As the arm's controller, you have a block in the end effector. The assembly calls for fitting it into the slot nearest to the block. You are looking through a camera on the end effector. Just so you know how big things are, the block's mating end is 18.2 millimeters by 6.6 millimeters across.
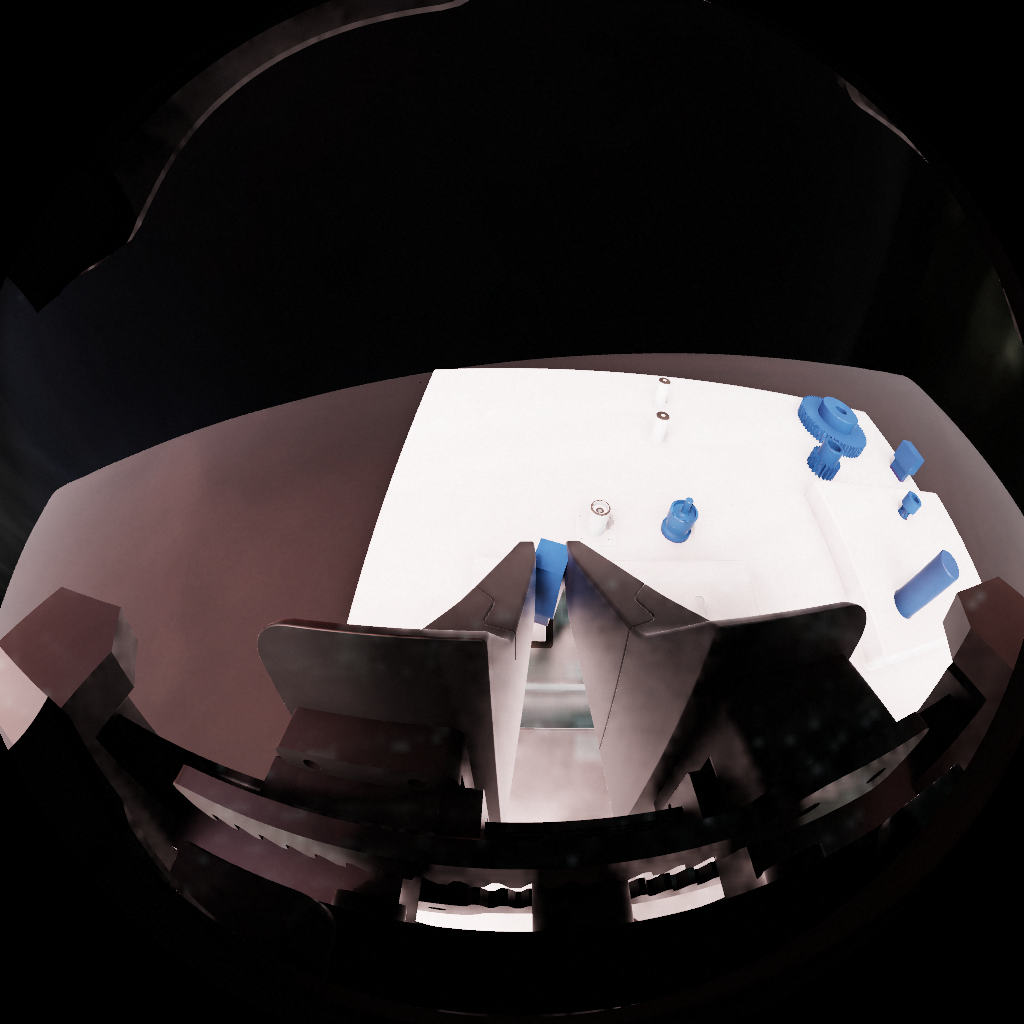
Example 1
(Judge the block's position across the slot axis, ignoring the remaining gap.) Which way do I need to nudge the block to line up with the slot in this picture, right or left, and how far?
Left, 2.9 mm
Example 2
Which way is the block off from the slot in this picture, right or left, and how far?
Right, 2.9 mm
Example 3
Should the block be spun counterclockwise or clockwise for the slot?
Counterclockwise
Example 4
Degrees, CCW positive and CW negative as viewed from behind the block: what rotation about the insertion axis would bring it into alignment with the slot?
17°
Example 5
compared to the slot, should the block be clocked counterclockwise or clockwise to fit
counterclockwise
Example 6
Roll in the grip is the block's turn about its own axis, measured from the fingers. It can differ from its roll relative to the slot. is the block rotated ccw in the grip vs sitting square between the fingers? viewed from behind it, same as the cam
no
